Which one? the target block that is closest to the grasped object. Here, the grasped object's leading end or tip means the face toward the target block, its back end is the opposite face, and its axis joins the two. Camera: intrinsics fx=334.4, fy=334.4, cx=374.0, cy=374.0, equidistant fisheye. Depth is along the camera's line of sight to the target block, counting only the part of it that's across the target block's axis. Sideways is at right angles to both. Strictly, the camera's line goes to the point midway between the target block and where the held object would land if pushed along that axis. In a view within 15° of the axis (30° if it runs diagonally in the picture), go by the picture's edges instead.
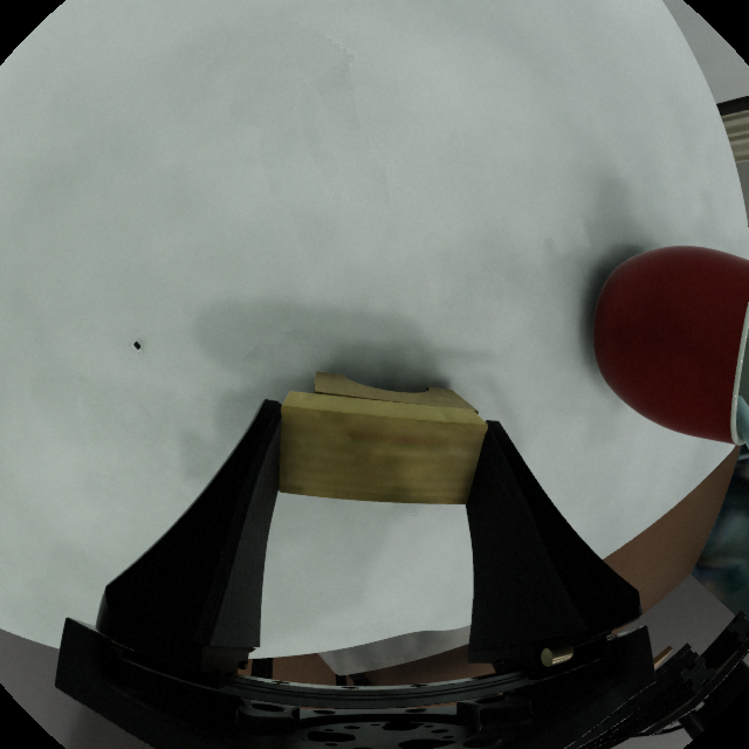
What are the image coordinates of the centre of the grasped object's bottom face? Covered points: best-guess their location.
(378, 441)

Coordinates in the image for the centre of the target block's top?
(394, 441)

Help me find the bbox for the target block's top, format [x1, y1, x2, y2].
[303, 390, 480, 480]

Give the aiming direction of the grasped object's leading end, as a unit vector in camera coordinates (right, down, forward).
[-0.08, -0.24, 0.97]

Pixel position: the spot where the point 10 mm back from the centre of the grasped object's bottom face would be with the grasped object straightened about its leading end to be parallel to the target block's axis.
(383, 455)

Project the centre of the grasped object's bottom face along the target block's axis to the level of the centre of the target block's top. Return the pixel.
(376, 435)

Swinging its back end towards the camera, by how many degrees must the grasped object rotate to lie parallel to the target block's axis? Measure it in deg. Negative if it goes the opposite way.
-2

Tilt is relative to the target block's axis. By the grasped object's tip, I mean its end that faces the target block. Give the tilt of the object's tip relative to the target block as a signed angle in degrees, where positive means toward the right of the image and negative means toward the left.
+3°

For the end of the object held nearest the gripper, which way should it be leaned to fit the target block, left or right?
right

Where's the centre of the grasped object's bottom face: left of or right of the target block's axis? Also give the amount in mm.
Left, 4.9 mm

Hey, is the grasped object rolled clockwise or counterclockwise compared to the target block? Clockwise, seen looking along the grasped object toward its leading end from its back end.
Counterclockwise

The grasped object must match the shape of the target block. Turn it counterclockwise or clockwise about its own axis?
Clockwise

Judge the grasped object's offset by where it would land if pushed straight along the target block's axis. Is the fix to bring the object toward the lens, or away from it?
Away from the lens, 4.9 mm.

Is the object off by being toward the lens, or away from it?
Toward the lens, 4.9 mm.
